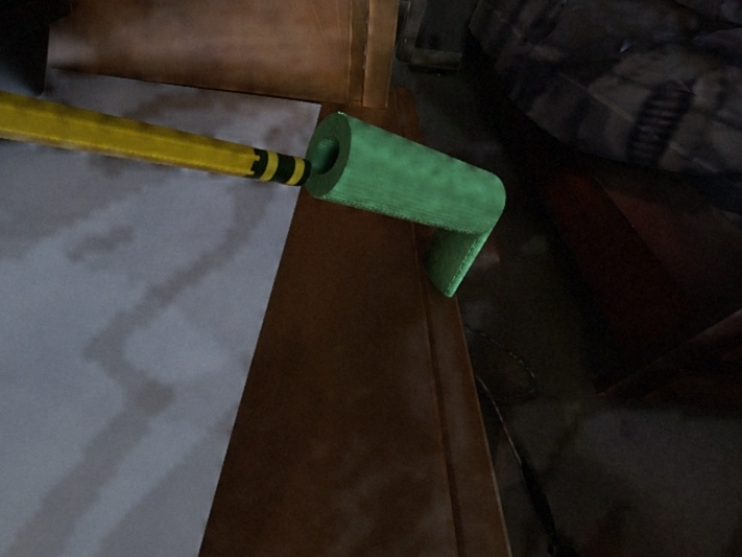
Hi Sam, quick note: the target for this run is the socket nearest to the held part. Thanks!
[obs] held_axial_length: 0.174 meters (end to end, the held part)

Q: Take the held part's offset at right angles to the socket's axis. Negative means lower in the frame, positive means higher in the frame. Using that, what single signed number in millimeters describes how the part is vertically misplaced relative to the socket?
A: -5 mm

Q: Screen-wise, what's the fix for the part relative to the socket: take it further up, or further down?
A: Take it further up on the screen.

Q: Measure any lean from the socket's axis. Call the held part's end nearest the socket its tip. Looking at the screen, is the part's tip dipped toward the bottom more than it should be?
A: No

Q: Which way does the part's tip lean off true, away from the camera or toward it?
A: Away

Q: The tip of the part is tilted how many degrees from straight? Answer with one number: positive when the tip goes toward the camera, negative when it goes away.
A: -7.2°

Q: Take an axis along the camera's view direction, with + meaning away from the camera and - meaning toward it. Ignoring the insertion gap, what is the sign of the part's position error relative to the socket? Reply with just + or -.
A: +

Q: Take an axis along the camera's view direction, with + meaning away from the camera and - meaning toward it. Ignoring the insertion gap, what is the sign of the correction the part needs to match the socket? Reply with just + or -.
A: -
